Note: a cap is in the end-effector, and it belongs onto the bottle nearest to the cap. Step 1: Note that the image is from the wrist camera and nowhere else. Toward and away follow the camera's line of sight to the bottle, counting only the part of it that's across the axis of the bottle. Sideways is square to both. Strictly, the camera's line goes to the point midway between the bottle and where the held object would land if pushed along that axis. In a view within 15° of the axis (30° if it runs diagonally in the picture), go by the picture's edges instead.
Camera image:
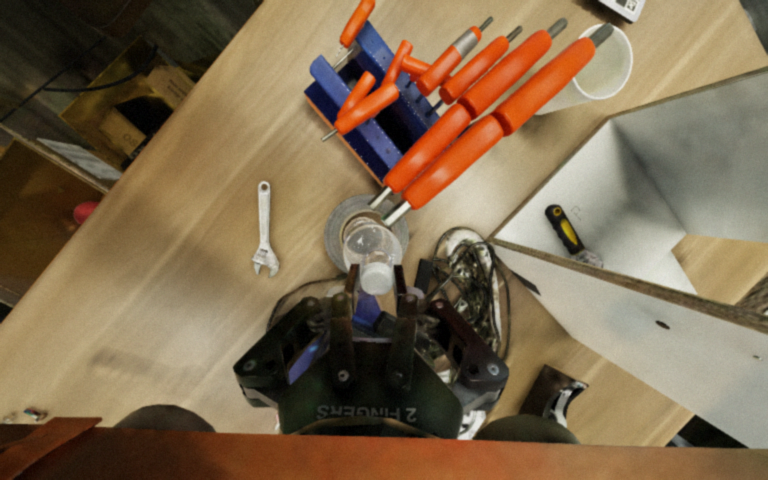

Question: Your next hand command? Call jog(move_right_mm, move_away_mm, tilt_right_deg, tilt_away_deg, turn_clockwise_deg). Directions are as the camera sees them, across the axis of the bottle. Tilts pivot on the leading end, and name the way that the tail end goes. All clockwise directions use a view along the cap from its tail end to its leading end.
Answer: jog(4.8, -0.4, 16, -20, 0)

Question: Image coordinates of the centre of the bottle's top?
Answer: (378, 263)

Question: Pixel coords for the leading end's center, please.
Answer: (376, 275)

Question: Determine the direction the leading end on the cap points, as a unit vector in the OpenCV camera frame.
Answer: [0.00, -0.56, 0.83]

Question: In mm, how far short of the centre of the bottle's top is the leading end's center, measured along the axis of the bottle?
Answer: Unclear at this size: roughly 11 to 36 mm. A closer look would settle it.

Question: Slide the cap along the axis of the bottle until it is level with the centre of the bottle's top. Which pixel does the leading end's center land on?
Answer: (373, 266)

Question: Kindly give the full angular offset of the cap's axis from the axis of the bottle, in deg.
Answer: 25°
